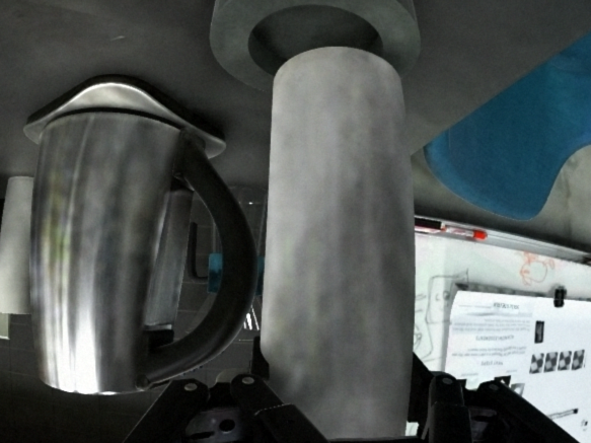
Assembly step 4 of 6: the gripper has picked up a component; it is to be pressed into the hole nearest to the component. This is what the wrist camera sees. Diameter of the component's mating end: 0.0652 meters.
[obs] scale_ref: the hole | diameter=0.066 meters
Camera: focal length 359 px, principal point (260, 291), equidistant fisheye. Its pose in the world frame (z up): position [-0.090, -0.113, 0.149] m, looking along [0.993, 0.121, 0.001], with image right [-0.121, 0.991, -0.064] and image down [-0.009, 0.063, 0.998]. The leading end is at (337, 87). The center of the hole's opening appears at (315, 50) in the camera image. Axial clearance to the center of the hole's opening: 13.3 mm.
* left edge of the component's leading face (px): (273, 88)
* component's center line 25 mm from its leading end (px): (338, 128)
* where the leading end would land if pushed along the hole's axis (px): (336, 67)
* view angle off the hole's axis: 51.1°

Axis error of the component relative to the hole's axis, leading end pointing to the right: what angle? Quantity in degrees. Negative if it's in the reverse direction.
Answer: -1.5

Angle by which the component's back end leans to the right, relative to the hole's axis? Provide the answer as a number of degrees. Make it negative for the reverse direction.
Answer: 1.5

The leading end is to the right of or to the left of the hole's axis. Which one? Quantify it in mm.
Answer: 10.7 mm right

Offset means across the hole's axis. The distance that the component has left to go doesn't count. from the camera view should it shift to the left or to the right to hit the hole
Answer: to the left

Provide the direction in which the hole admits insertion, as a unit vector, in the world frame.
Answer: [0.00, 0.00, -1.00]

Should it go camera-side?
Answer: Yes.

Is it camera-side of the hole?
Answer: No.
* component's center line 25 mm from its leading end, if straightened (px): (337, 130)

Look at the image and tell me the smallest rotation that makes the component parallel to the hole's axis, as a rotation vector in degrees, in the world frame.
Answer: [0, 4, 0]
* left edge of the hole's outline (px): (248, 52)
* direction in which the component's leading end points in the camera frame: [0.05, -1.00, 0.08]

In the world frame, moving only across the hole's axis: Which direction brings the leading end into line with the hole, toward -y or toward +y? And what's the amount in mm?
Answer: 14.5 mm -y
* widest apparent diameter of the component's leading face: 128 px
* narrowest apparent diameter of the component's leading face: 75 px

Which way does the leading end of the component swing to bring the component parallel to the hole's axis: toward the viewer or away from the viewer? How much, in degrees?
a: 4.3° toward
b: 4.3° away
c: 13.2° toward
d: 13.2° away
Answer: a

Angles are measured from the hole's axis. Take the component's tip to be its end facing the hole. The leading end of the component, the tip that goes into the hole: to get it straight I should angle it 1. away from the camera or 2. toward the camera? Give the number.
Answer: 2
